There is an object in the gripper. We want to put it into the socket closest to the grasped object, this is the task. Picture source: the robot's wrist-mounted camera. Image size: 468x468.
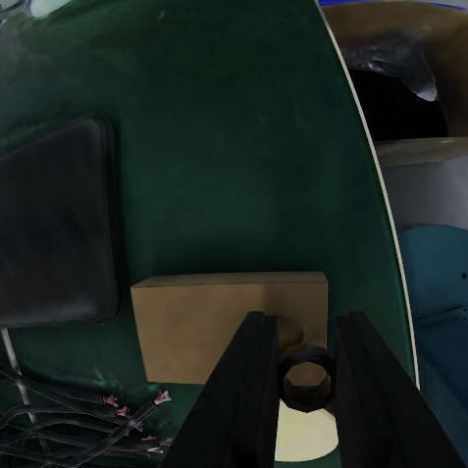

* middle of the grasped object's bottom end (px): (306, 369)
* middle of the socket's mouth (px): (275, 340)
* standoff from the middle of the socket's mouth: 12 mm
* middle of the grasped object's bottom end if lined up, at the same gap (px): (272, 358)
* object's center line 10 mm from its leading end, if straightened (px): (307, 389)
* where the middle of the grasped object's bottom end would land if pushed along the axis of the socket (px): (305, 350)
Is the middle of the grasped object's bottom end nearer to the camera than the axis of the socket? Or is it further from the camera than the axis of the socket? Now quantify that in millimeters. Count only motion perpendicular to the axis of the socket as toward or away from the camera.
3 mm further
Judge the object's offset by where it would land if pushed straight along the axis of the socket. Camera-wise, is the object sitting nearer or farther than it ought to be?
farther
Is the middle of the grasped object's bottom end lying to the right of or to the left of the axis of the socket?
right
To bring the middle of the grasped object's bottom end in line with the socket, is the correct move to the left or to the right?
left
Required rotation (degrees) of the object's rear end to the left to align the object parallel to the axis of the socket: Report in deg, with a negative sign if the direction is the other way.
-1
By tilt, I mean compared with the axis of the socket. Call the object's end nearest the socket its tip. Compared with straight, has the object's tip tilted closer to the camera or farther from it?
Farther from the camera.
